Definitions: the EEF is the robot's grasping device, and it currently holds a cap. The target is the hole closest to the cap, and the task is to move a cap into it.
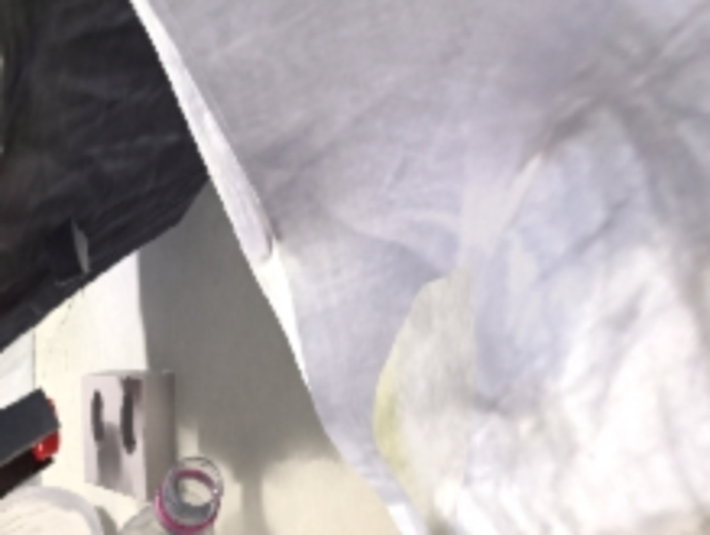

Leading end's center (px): [54, 424]
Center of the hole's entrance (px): [97, 419]
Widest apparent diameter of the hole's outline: 59 px
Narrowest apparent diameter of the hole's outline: 13 px
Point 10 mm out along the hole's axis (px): [81, 422]
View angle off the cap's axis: 78°
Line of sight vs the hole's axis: 75°
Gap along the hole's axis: 26.4 mm
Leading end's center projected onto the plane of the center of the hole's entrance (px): [97, 415]
